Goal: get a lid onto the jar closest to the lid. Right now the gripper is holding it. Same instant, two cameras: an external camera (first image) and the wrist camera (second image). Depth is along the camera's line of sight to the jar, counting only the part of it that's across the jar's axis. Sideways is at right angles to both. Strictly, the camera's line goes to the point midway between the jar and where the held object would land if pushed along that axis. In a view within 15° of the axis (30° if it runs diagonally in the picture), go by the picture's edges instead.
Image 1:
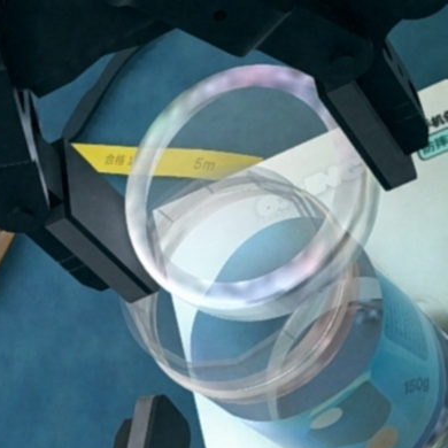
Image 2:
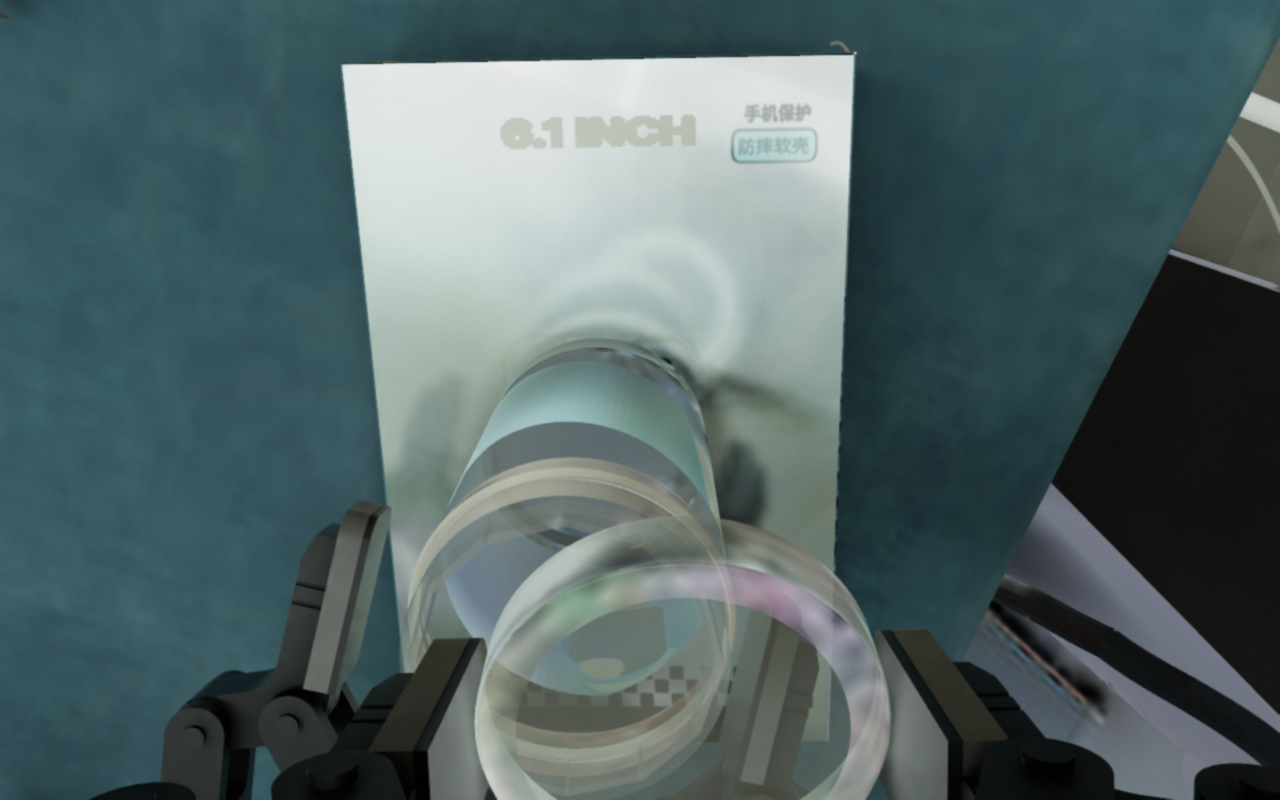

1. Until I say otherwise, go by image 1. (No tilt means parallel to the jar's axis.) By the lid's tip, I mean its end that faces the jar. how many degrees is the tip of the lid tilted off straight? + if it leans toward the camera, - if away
-5°
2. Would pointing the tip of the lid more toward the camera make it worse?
No
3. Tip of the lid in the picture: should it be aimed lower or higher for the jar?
lower
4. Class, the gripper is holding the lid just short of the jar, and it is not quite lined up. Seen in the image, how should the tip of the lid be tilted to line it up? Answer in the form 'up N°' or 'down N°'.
down 2°
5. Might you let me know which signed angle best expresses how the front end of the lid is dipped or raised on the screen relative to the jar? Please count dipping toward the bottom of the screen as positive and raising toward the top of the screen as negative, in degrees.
-2°
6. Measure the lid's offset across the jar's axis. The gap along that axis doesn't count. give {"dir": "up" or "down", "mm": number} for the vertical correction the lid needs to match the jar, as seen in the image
{"dir": "down", "mm": 17}
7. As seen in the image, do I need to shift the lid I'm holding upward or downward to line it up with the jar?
downward
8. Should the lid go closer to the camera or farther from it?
Farther
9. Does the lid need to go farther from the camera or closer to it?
Farther from the camera, by 5 mm.
